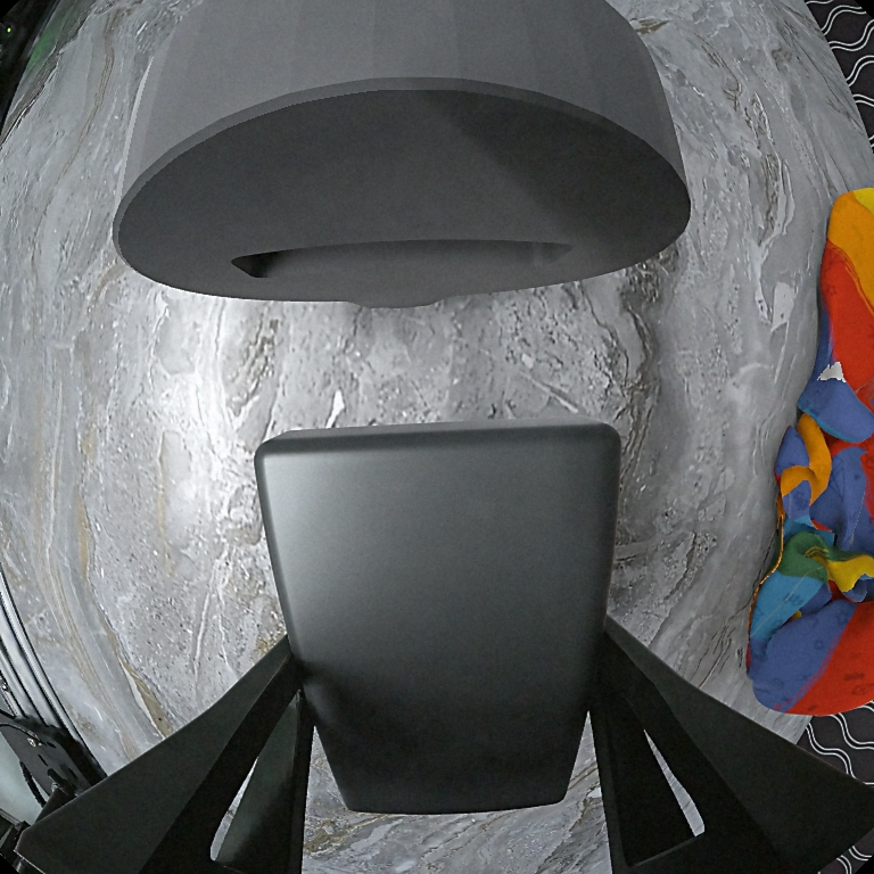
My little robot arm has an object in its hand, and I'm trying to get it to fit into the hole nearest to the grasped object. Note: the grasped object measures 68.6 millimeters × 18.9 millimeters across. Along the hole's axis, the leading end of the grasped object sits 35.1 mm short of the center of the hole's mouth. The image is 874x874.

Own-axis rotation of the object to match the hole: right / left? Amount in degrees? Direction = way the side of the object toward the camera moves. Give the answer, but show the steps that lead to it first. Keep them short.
Across its leading end, its midline runs from (268, 435) to (605, 418)
Matched to the hole, that would run from (262, 438) to (598, 416)
So it's rolled about 6° left
Final answer: right, 6°
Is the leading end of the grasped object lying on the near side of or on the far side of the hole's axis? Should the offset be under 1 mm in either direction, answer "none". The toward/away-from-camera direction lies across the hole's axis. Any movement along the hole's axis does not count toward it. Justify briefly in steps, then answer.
Leading end at (435, 426), hole at (402, 254)
Gap along the axis ≈ 35.1 mm
Pushed straight in, it lands at (426, 241)
Its miss has a component of 11.9 px to the near side
Scale that way ≈ 1.43 px/mm
Offset = 11.9 / 1.43 = 8.3 mm
Final answer: near side
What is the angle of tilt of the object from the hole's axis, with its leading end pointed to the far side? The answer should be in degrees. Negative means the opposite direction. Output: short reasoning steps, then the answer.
If it were straight, the object would be seen about 98° from end-on
It's seen about 98° from end-on
Its tail end leans 98 - 98 = 0°
Final answer: 0
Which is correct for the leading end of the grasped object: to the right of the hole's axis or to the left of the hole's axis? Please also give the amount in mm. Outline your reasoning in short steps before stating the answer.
Leading end at (435, 426), hole at (402, 254)
Gap along the axis ≈ 35.1 mm
Pushed straight in, it lands at (426, 241)
Its miss has a component of 24.8 px right
Scale that way ≈ 5.08 px/mm
Offset = 24.8 / 5.08 = 4.9 mm
Final answer: right, 4.9 mm
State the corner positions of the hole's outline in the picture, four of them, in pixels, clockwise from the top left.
(224, 259), (579, 245), (545, 267), (256, 279)
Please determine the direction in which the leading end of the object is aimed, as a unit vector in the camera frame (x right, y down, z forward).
[-0.05, -0.98, -0.17]
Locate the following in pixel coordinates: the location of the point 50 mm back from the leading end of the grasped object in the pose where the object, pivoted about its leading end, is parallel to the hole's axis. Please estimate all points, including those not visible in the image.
(446, 647)
